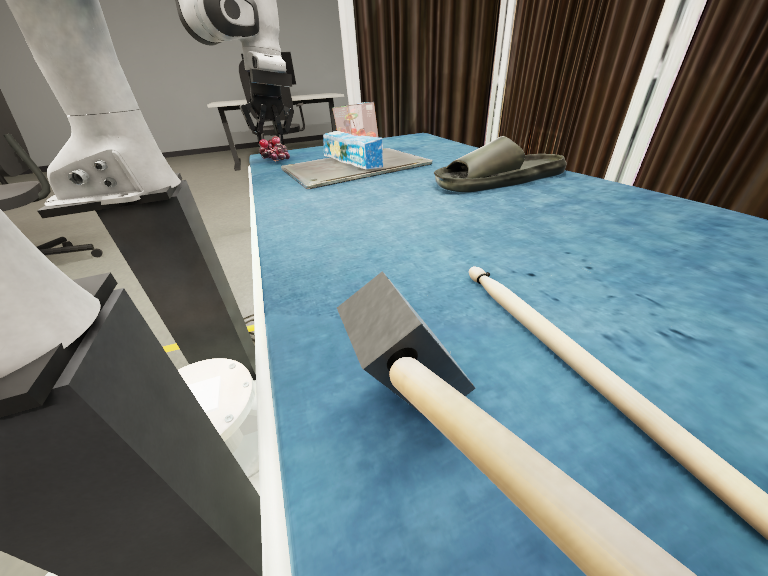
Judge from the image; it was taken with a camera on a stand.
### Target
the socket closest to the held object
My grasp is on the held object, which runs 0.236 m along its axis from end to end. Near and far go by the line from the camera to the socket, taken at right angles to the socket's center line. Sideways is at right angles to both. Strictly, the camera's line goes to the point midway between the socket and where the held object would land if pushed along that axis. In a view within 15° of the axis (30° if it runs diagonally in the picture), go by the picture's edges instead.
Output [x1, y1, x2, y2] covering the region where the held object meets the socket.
[290, 320, 510, 540]
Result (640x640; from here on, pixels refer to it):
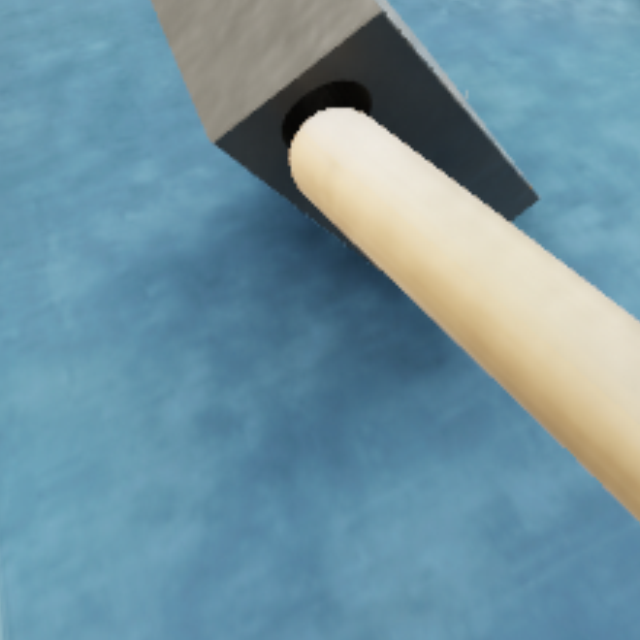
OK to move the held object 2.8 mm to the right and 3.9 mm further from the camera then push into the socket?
Not yet. Tilt the held object's tail end 14 deg to the left and 8 deg further from the camera, pivoting on its leading end. Then make that move, and guide it straight in.
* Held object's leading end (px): x=319, y=140
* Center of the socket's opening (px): x=327, y=118
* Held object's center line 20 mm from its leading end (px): x=400, y=214
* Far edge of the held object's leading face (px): x=334, y=164
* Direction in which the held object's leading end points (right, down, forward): [-0.50, -0.28, 0.82]
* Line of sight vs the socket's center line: 52 deg
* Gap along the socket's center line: 5.9 mm
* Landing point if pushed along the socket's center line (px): x=304, y=113
